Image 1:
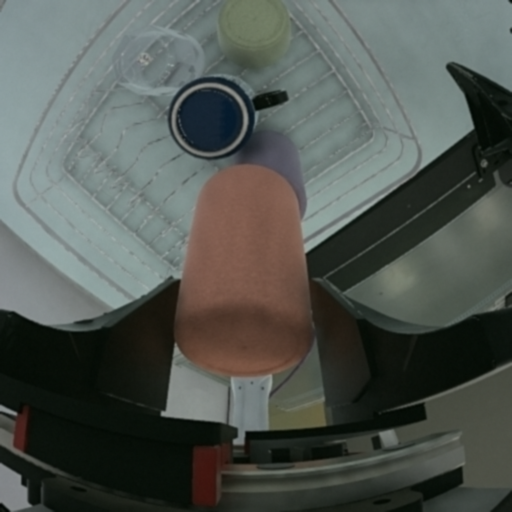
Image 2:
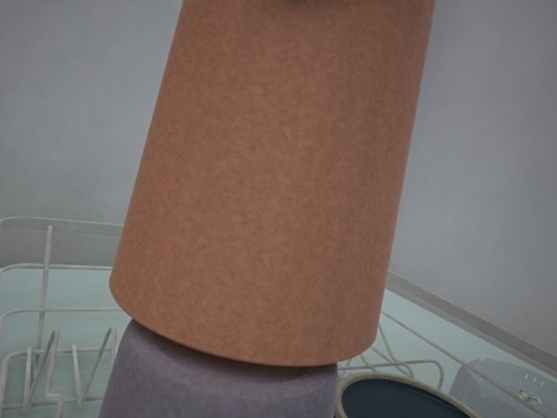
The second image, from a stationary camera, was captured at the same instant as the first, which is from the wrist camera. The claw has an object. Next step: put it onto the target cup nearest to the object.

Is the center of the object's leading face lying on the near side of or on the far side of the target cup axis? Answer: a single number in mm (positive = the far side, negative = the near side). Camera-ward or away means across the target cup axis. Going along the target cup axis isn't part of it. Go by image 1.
2.6
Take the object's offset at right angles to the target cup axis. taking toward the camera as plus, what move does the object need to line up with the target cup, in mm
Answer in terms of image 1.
+2.6 mm
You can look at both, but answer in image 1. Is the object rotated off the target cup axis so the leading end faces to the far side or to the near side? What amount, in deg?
0°
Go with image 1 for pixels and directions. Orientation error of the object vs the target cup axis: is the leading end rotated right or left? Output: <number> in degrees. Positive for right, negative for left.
-1
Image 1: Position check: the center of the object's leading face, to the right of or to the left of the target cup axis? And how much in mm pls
left, 21.2 mm
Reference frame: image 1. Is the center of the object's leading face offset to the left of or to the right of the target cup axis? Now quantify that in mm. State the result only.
left, 21.2 mm
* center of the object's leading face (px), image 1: (247, 213)
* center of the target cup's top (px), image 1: (272, 208)
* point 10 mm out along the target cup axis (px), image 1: (272, 213)
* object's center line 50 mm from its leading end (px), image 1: (245, 247)
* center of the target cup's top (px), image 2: (236, 333)
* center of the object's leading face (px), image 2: (247, 294)
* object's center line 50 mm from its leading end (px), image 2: (279, 147)
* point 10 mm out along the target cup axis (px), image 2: (243, 300)
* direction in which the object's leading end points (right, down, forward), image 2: [-0.22, 0.96, 0.15]
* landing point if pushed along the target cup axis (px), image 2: (244, 306)
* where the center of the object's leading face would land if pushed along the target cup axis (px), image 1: (247, 211)
